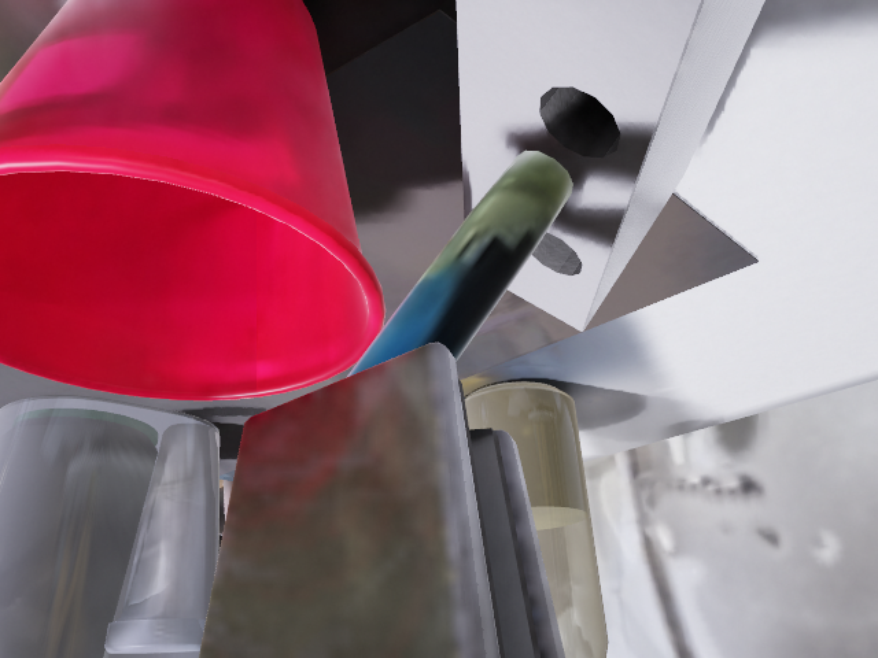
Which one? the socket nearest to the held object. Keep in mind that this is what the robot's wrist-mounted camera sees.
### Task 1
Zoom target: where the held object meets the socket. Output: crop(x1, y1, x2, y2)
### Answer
crop(360, 10, 700, 350)
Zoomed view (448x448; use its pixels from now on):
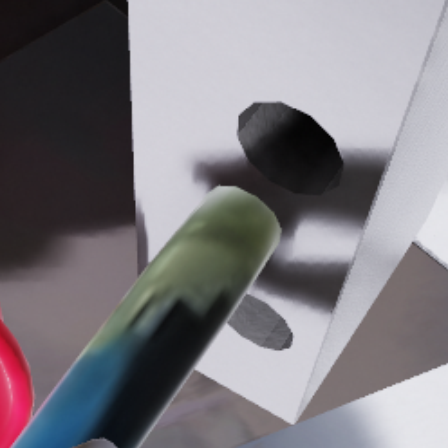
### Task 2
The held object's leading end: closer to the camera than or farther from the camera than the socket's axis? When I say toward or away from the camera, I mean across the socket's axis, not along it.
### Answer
Farther
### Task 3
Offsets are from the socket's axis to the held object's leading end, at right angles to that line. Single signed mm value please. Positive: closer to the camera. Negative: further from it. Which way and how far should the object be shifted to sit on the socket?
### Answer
5
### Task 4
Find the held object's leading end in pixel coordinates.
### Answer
x=243, y=217
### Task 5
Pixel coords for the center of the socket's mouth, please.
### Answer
x=288, y=150
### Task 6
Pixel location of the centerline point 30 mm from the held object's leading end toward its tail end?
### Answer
x=92, y=423
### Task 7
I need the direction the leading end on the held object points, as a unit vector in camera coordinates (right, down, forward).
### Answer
[0.56, -0.77, 0.31]
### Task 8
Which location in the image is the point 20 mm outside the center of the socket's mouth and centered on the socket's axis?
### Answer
x=190, y=283
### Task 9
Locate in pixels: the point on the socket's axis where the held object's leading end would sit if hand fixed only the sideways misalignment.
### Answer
x=257, y=192
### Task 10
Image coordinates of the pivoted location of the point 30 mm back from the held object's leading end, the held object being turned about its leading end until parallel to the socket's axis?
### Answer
x=91, y=423
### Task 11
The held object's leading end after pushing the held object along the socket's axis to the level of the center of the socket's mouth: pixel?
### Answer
x=273, y=176
